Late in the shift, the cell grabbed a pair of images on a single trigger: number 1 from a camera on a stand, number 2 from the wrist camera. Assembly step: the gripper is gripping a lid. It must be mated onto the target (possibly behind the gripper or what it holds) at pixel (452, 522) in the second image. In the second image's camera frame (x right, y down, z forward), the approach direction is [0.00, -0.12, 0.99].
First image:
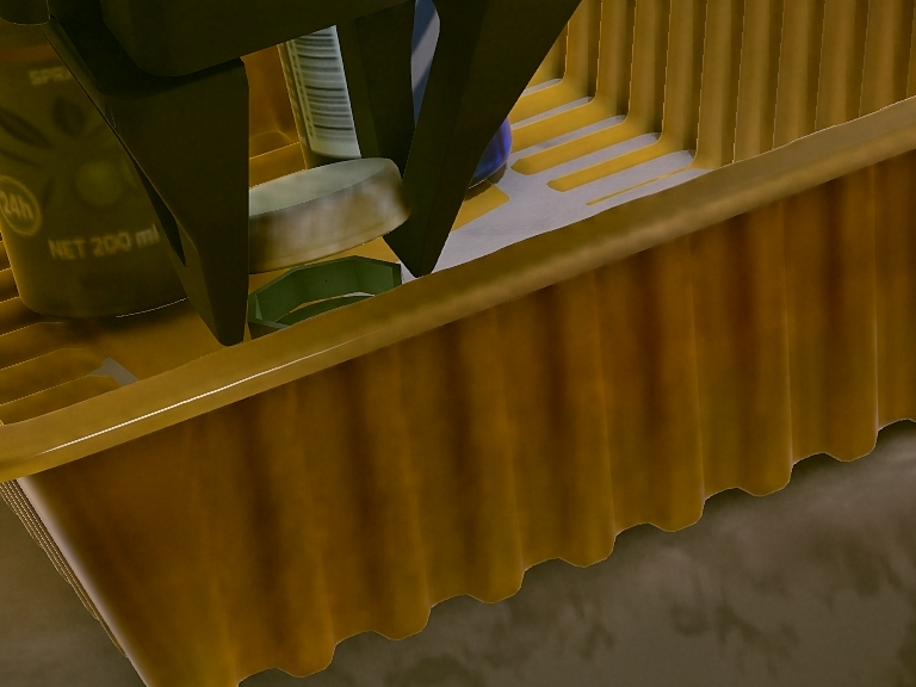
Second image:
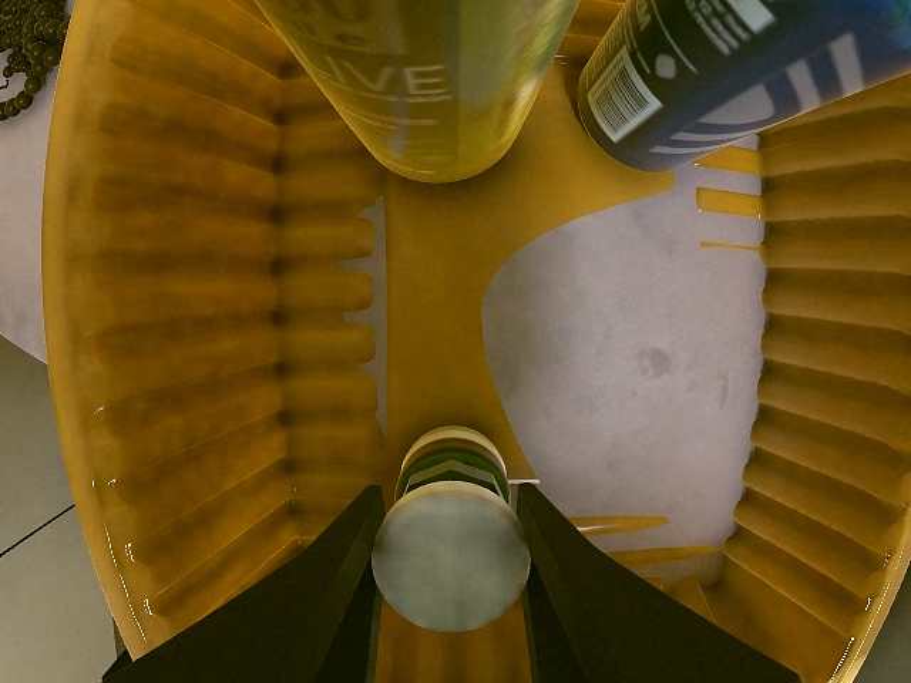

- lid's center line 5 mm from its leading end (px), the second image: [451, 560]
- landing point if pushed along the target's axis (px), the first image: [328, 296]

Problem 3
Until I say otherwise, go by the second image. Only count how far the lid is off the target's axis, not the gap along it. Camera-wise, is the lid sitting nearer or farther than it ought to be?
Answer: farther

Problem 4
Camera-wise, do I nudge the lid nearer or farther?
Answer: nearer
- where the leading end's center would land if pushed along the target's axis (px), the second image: [451, 530]
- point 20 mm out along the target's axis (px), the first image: [297, 178]

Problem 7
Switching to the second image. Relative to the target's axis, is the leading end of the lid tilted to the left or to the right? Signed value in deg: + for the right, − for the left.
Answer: 0
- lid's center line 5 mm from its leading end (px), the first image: [306, 212]
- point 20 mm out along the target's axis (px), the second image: [452, 569]
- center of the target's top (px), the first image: [324, 291]
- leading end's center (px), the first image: [315, 241]

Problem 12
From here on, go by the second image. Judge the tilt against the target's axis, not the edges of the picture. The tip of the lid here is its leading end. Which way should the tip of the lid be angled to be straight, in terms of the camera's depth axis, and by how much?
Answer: Toward the camera, 12°

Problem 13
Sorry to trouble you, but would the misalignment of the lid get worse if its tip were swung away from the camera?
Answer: Yes
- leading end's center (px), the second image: [451, 551]
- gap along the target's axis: 9.7 mm
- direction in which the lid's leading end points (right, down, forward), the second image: [0.00, 0.08, 1.00]

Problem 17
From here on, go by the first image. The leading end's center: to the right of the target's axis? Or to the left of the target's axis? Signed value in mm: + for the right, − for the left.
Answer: 0.4
